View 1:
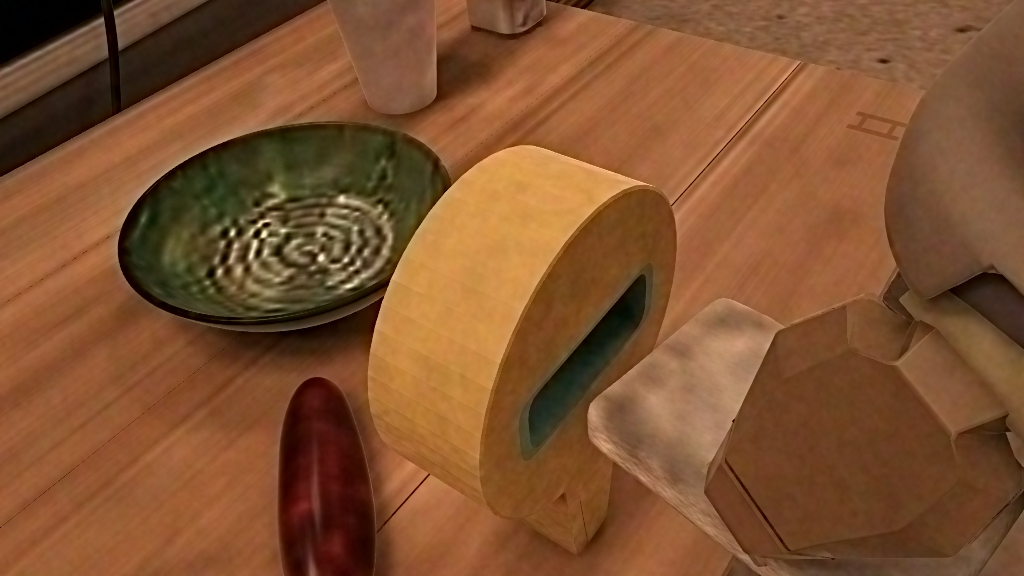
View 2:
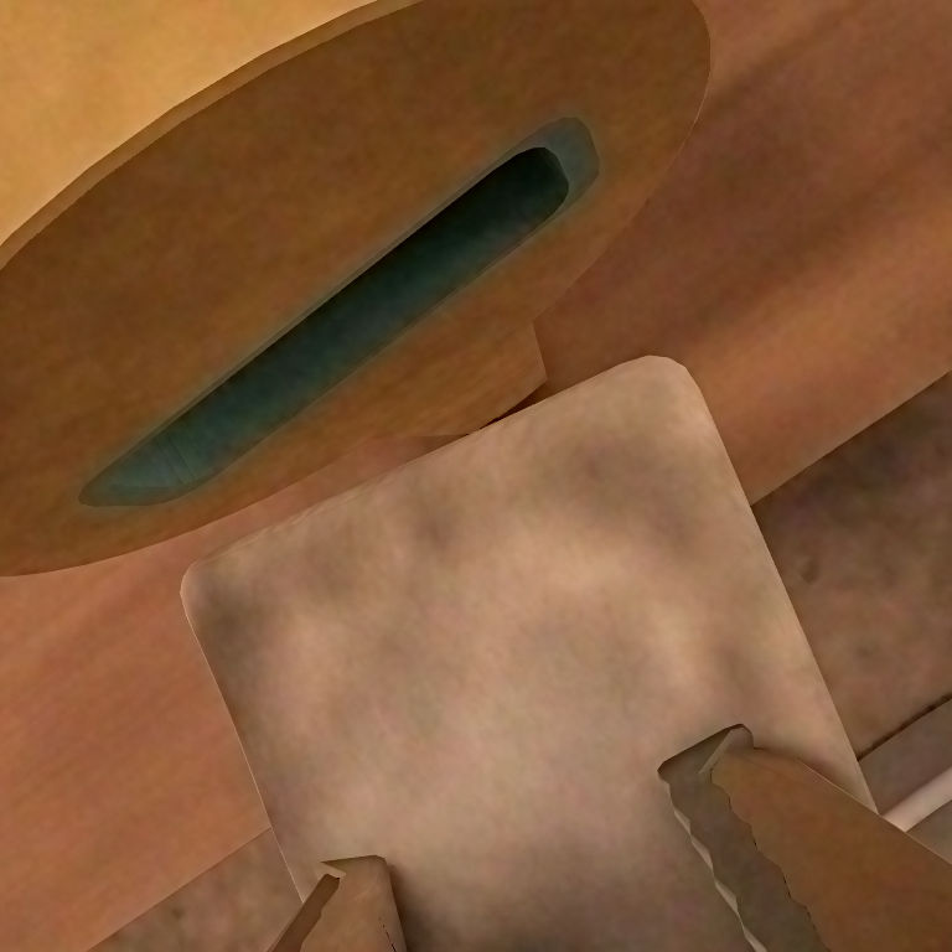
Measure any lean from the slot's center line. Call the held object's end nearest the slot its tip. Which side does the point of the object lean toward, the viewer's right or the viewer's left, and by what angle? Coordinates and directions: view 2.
The viewer's right, 11°

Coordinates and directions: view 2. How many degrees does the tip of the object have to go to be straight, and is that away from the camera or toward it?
4°, away from the camera

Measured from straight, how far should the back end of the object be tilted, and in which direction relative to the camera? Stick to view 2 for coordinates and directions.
4°, toward the camera

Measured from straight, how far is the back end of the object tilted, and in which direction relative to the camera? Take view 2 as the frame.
4°, away from the camera

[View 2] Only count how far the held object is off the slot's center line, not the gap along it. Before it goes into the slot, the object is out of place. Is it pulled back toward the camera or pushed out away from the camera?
Pulled back

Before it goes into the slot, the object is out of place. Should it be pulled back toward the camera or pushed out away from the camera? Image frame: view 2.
Pushed out
